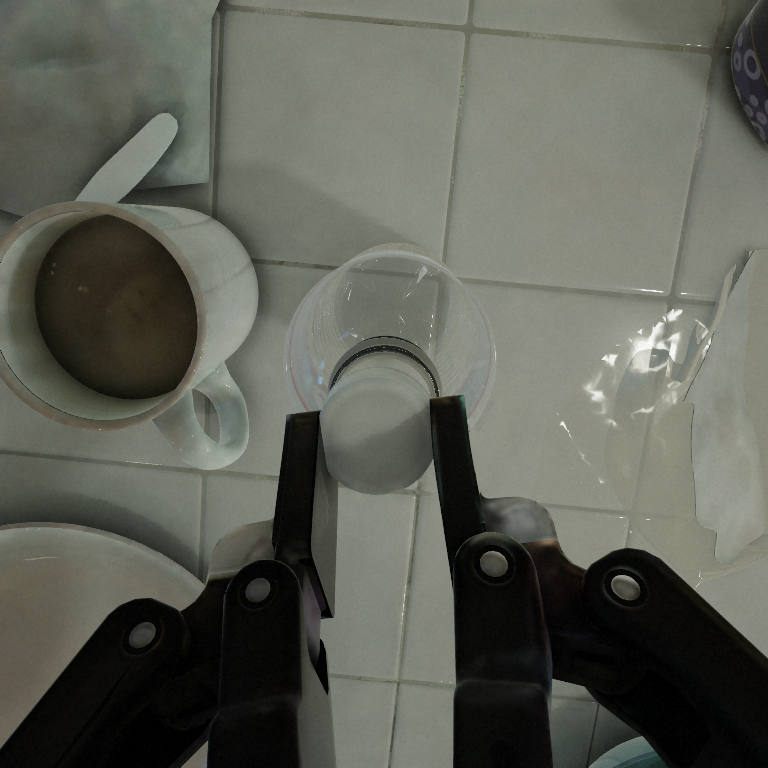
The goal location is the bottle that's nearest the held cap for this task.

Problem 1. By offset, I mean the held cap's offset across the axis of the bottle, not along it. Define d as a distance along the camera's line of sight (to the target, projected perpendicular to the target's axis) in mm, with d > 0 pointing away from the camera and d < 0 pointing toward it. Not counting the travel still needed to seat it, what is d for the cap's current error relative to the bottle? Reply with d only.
3.1
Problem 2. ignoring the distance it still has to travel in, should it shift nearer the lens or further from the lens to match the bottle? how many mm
nearer the lens, 3.1 mm
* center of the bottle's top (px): (383, 405)
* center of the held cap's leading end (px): (378, 422)
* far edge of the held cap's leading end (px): (371, 478)
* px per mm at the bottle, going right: 4.4
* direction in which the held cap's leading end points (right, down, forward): [0.03, -0.19, 0.98]
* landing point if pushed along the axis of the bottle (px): (379, 418)
